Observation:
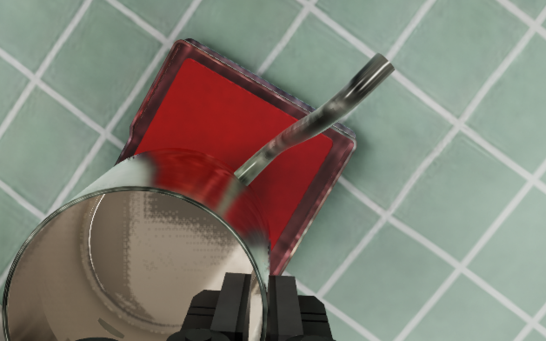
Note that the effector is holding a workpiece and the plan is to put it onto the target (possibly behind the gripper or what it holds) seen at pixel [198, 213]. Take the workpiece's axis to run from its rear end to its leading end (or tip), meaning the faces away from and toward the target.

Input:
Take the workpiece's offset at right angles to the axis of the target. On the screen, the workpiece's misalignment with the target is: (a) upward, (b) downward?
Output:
(b) downward
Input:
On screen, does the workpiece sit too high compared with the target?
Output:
No
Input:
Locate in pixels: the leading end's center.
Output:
[175, 242]
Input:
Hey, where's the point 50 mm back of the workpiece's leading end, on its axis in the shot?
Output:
[154, 281]
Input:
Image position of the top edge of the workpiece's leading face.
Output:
[173, 150]
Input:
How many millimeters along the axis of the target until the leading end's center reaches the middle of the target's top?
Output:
28 mm
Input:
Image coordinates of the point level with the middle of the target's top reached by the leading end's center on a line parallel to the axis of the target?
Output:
[192, 227]
